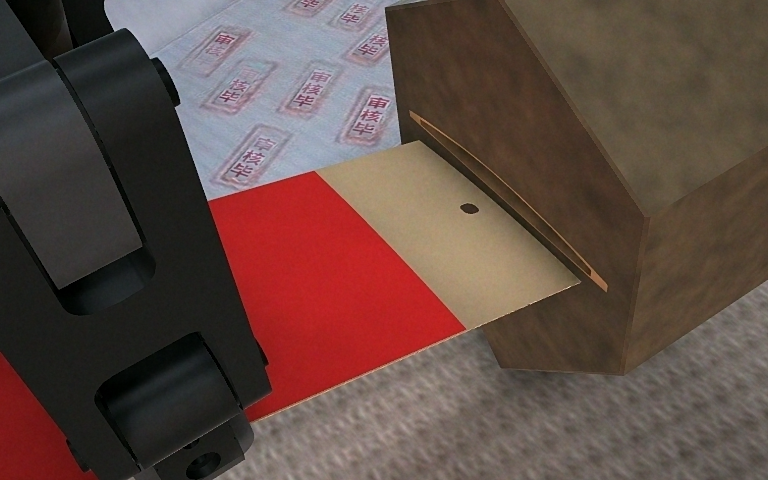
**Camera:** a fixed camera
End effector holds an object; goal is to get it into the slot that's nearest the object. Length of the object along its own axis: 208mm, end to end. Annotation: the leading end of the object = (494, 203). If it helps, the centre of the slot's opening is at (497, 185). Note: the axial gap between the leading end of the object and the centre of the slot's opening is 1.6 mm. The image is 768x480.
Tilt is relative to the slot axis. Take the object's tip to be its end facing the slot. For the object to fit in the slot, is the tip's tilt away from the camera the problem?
Yes
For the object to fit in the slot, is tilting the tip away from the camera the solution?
No
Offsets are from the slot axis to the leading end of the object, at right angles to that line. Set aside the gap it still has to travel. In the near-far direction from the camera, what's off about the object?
It's too far from the camera.
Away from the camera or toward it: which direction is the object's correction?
Toward the camera.
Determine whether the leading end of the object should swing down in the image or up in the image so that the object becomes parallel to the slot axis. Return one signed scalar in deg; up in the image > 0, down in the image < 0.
8.1
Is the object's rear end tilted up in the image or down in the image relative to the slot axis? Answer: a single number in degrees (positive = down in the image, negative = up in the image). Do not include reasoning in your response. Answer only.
-8.1
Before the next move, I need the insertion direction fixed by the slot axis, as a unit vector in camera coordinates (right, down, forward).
[0.84, -0.46, 0.30]
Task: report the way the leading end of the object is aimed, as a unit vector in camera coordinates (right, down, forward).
[0.83, -0.29, 0.47]
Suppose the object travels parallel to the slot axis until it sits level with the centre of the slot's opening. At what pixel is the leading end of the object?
(498, 200)
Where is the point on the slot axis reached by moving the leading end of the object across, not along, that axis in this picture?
(492, 187)
